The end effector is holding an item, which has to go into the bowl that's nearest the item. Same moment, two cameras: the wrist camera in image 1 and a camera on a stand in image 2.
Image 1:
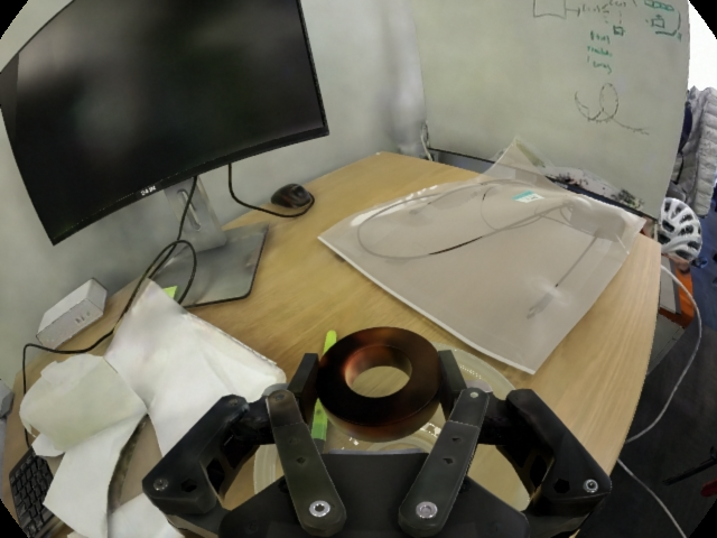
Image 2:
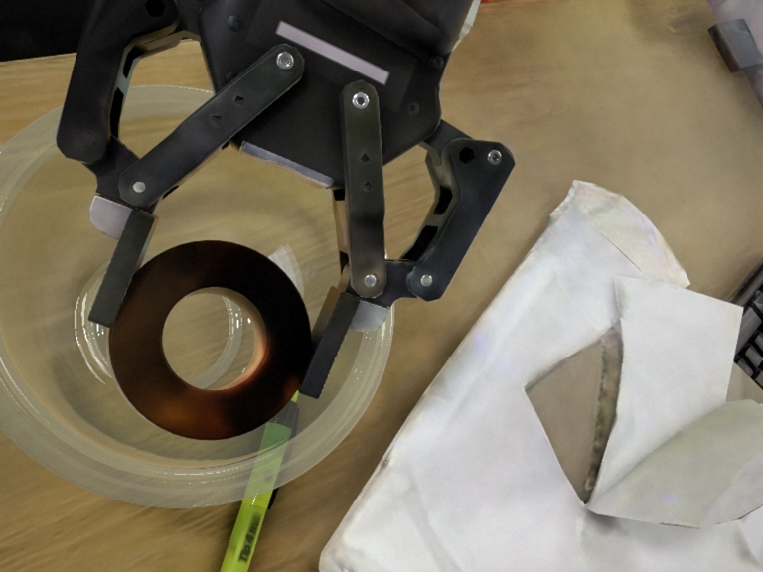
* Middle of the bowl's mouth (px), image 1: [398, 459]
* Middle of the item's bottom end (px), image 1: [381, 390]
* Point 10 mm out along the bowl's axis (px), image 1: [397, 455]
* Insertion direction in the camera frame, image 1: [0.16, 0.76, 0.63]
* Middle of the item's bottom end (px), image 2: [206, 341]
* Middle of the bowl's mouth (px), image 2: [200, 276]
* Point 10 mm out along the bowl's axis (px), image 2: [206, 269]
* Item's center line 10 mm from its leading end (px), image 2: [211, 339]
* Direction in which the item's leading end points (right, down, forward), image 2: [-0.42, 0.13, 0.90]
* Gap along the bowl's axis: 29.2 mm
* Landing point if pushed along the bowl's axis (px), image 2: [188, 357]
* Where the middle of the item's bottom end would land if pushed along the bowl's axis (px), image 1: [385, 410]
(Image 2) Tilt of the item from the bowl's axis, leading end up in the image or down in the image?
Up
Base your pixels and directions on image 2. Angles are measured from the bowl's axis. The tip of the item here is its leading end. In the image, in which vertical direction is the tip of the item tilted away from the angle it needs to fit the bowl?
Up
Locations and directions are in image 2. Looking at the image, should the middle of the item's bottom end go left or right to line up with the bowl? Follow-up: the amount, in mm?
1.8 mm right
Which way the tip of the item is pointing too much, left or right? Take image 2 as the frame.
It points too much to the right.
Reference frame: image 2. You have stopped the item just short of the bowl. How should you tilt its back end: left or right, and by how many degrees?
Right, 2°
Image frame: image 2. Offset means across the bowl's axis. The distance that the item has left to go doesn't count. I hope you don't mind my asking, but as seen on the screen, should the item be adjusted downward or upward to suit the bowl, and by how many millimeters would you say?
Upward, 33.7 mm
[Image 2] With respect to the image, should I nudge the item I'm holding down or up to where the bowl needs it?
up
